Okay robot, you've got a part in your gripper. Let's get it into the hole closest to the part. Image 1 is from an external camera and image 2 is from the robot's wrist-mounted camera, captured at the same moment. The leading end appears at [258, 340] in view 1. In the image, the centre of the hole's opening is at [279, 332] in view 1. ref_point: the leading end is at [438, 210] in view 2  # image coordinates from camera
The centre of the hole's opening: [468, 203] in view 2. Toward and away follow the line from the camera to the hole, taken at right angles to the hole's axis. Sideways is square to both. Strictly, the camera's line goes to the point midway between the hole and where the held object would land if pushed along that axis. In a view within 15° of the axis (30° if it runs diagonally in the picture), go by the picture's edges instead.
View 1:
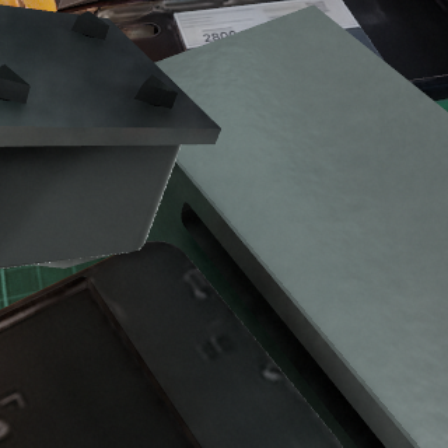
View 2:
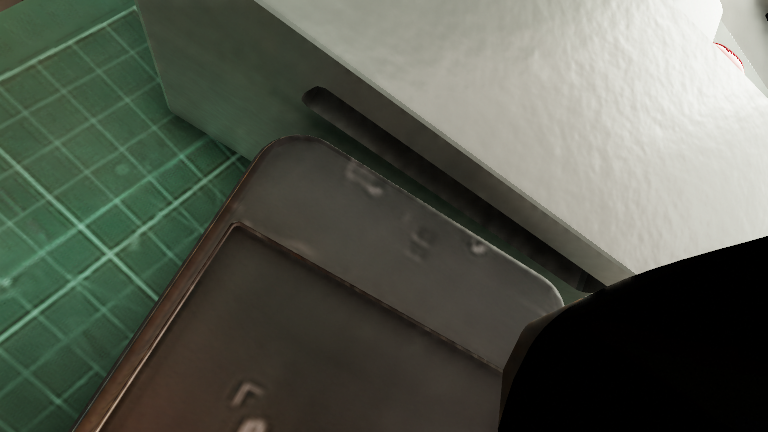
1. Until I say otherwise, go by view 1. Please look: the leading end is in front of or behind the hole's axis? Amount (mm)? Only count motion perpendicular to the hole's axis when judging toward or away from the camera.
5.6 mm behind
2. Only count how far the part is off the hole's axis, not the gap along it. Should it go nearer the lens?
Yes
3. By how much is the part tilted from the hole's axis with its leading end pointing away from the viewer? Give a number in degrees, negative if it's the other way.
0
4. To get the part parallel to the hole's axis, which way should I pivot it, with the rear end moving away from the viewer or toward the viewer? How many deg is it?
0 degrees
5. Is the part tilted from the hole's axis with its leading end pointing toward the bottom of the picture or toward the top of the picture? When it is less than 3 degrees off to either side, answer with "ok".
ok
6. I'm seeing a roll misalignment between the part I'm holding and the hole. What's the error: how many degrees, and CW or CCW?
5° CCW
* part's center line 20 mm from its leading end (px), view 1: [168, 394]
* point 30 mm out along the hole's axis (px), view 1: [138, 417]
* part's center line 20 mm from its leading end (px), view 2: [393, 303]
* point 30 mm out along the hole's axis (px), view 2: [399, 353]
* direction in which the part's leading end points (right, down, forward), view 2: [0.45, -0.84, 0.30]
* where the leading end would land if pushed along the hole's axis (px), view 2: [443, 200]
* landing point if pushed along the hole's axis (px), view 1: [268, 334]
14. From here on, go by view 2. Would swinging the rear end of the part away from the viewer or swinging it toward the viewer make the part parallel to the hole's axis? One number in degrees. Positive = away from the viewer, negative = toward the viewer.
0
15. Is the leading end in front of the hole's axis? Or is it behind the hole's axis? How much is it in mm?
3.3 mm behind
